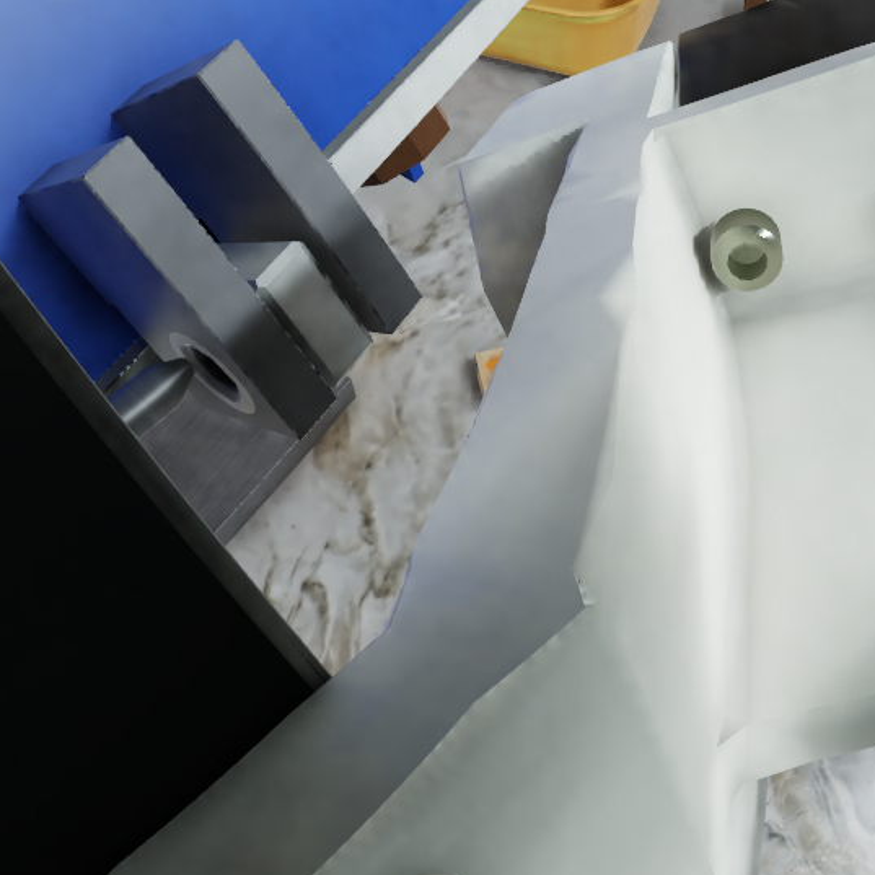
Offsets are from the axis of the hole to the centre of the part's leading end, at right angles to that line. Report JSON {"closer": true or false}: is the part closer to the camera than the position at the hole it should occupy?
{"closer": true}
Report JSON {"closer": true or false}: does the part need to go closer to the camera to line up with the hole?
{"closer": false}
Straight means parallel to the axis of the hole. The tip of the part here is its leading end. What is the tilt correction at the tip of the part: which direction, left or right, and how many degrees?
Left, 7°
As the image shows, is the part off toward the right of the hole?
No
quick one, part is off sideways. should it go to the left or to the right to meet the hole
to the right
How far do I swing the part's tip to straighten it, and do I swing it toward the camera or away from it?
5°, away from the camera
